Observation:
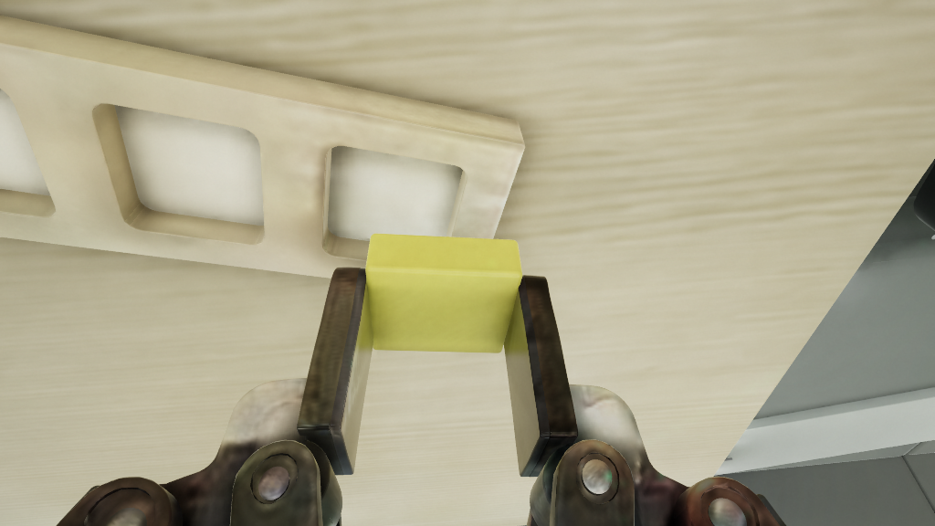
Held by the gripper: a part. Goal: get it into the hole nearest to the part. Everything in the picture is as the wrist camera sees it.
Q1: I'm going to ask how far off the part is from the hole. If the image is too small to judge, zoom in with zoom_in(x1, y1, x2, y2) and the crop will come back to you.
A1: zoom_in(220, 0, 690, 470)
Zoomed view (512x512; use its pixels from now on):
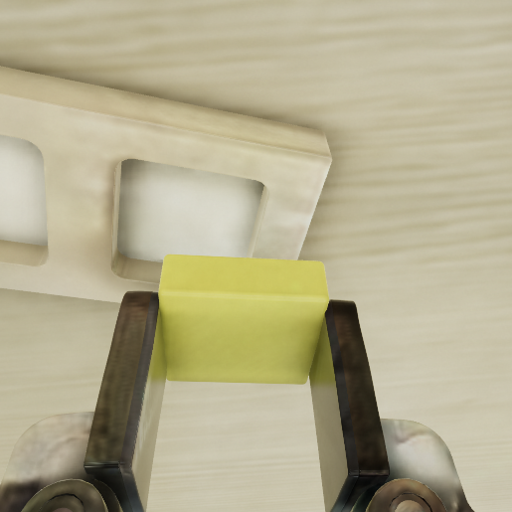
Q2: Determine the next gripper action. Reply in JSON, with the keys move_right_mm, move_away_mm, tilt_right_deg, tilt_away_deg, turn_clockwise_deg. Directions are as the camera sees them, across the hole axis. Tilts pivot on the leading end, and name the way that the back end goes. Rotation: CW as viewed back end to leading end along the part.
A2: {"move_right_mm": -13.4, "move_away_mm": -0.9, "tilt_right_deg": 1, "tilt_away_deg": -5, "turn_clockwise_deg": 8}
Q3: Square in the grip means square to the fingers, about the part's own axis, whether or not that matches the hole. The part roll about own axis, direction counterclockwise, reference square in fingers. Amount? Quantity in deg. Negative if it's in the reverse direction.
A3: -1.1
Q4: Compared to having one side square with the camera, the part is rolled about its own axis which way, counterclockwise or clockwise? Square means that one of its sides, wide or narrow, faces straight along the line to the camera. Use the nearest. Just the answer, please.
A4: clockwise
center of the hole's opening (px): [186, 233]
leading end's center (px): [241, 304]
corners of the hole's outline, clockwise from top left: [115, 154], [272, 183], [242, 295], [110, 277]
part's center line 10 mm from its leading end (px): [240, 341]
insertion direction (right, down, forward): [-0.06, -0.66, 0.75]
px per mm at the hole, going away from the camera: 3.3
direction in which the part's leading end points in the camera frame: [-0.03, -0.73, 0.69]
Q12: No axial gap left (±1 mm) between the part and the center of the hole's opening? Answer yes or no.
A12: no
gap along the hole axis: 23.7 mm
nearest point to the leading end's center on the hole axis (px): [179, 298]
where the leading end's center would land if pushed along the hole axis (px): [239, 239]
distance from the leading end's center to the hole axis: 13.4 mm
